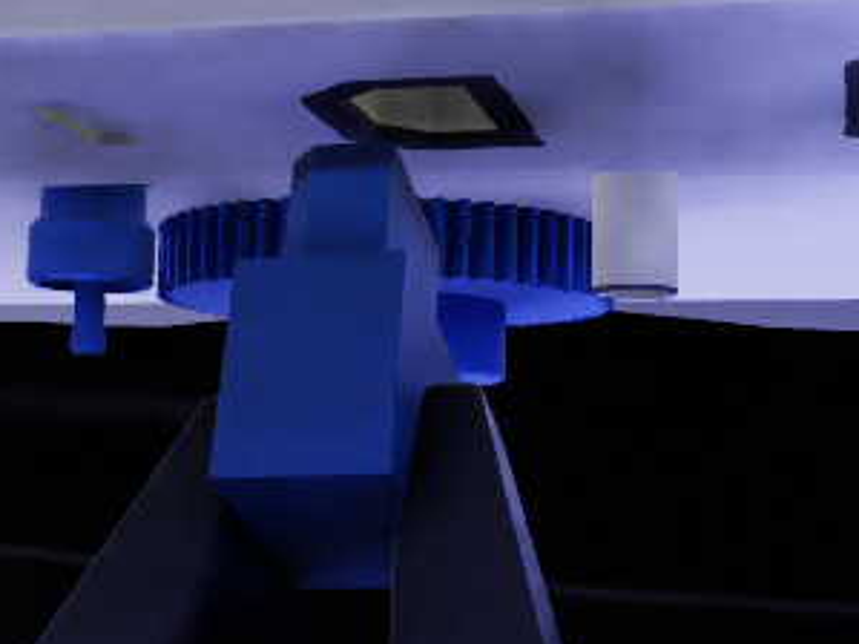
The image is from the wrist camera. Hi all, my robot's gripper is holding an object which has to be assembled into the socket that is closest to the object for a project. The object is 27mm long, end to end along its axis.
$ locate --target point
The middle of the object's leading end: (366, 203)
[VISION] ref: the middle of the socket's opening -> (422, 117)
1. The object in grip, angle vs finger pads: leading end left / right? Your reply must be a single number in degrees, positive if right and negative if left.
0.0
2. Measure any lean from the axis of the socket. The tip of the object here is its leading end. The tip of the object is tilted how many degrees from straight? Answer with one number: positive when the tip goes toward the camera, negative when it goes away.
-21.6°
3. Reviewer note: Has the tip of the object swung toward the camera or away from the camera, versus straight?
The tip has swung 21.6° away from the camera.
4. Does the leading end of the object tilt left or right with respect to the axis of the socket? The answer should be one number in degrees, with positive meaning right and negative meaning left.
+2.6
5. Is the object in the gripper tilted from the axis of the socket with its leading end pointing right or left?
right
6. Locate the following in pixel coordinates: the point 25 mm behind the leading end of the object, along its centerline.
(340, 513)
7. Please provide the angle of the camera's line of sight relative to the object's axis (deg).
58.5°
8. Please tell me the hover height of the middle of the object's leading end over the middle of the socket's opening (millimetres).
6.7 mm
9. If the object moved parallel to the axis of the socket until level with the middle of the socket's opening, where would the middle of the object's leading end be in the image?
(368, 115)
